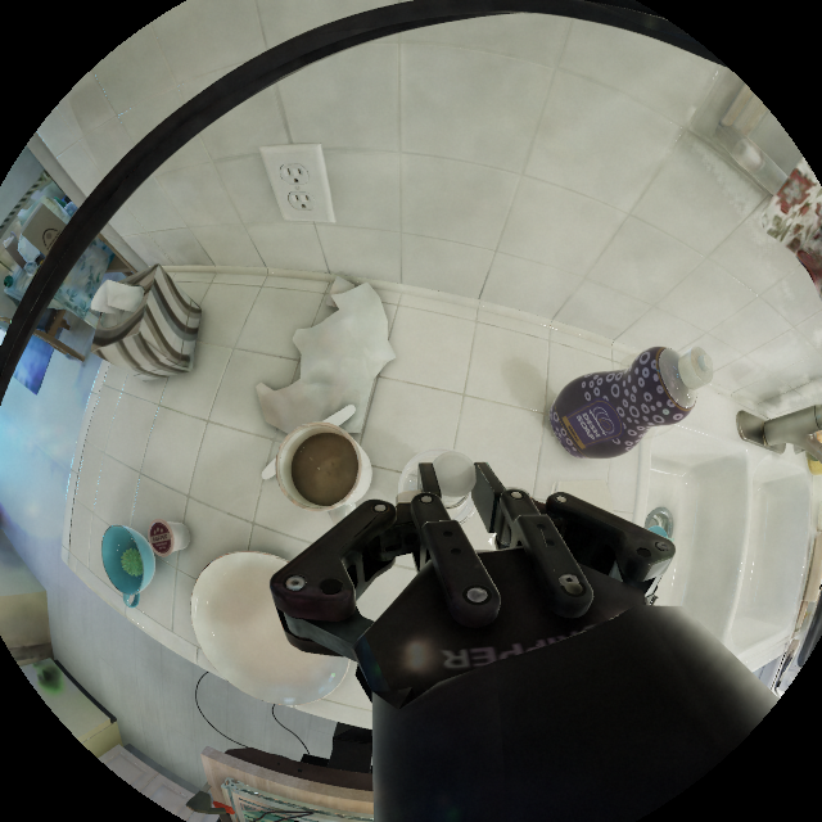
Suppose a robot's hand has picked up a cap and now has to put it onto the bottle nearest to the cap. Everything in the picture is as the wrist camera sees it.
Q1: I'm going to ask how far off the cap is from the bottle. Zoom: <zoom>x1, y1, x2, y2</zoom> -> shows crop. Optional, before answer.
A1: <zoom>400, 420, 530, 550</zoom>
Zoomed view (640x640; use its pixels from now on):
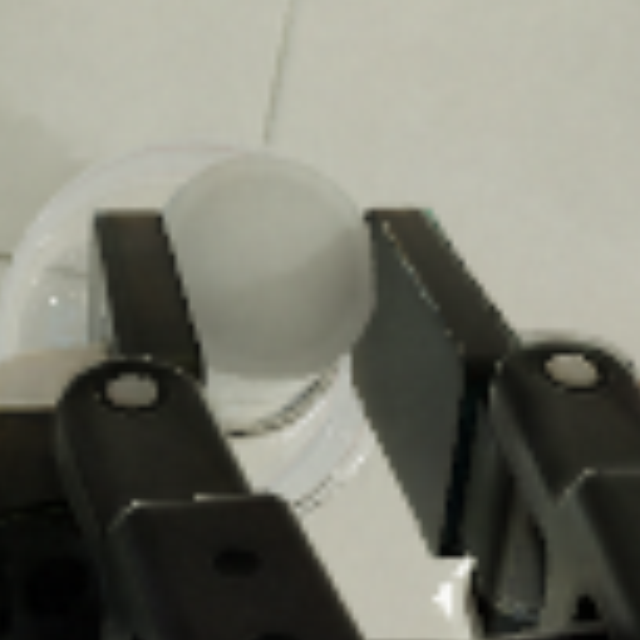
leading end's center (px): x=243, y=291
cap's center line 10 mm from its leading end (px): x=261, y=271
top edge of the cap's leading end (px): x=238, y=181
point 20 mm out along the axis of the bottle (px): x=270, y=326
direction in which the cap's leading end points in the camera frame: [-0.08, 0.41, 0.91]
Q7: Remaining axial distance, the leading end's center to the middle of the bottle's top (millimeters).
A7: Unclear from nearly end-on: roughly 0 to 15 mm. A side view would help.
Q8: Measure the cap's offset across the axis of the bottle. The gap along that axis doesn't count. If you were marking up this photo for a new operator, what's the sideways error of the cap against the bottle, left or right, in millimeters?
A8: Left, 1.8 mm
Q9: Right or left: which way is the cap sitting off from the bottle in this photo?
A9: left
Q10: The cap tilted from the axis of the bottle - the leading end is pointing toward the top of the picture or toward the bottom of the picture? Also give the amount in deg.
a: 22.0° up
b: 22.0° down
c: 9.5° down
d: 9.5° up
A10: c
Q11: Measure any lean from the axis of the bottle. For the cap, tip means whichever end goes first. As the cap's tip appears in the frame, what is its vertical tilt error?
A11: Tip tilted down
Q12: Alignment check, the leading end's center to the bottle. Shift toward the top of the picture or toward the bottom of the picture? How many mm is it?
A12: 4.1 mm down
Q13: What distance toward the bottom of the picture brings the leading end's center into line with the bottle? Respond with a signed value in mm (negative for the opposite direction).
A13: 4.1
